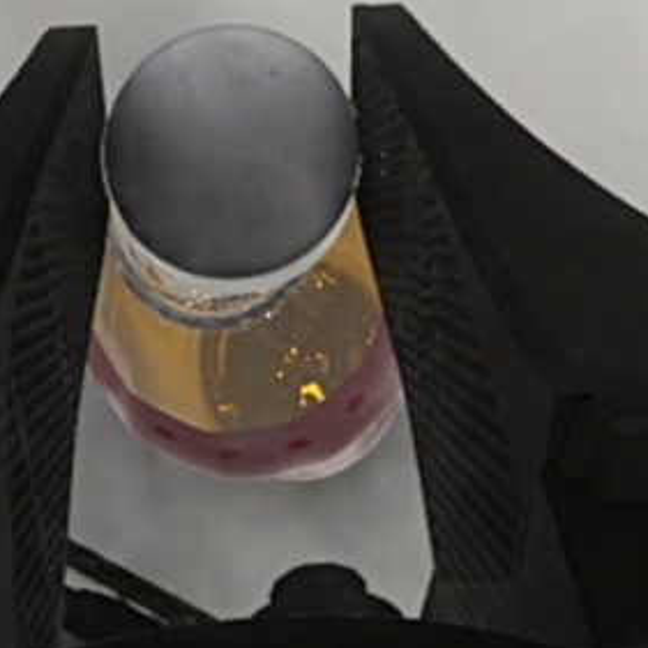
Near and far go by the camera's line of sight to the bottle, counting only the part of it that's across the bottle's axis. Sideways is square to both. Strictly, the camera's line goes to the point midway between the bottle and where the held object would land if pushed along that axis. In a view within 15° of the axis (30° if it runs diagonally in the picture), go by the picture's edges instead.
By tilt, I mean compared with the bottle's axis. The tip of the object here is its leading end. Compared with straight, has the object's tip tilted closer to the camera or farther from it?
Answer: Farther from the camera.

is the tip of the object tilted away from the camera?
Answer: yes

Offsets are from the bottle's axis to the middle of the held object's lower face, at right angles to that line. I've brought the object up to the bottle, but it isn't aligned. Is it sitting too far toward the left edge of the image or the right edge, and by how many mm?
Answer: The right edge, 5.3 mm

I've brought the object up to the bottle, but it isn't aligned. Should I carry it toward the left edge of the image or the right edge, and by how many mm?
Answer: The left edge, 5.3 mm

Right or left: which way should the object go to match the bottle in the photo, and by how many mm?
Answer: Left, 5.3 mm

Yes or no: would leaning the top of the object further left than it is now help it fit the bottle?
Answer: yes
